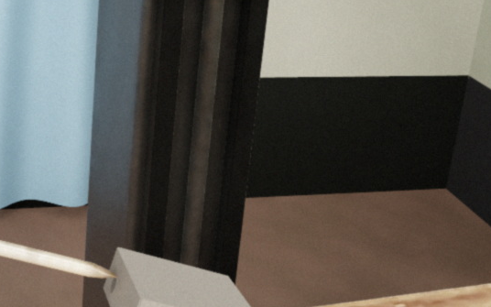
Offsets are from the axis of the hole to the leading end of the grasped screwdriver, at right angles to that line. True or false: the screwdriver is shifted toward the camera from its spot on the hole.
True
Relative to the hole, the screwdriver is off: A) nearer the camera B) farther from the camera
A
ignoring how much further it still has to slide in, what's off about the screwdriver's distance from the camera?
it's too close
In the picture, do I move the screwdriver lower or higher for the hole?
Move it lower in the picture.
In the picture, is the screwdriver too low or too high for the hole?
It's too high in the picture.
